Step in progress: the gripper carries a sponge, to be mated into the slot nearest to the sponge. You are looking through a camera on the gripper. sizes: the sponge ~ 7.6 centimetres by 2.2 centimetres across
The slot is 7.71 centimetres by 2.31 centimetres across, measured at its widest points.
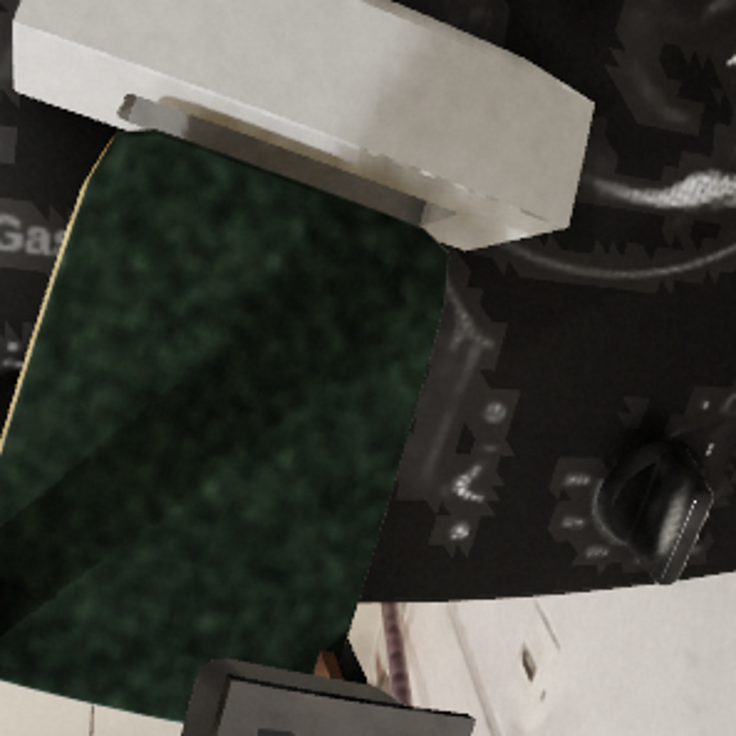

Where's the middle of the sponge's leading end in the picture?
[282, 183]
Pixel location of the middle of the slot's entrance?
[285, 164]
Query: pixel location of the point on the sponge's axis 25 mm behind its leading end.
[246, 300]
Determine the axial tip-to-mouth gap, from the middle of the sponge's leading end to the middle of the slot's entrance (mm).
7.8
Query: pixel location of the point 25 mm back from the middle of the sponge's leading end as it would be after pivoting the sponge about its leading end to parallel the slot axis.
[247, 300]
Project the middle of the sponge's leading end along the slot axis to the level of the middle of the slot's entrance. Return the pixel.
[293, 148]
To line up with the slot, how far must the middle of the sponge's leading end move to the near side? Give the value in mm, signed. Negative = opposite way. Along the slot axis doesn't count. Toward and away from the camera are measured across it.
-14.2
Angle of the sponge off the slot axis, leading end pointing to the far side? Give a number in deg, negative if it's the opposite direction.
-1
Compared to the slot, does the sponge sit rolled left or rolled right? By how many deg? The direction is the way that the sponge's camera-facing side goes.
1 degree right
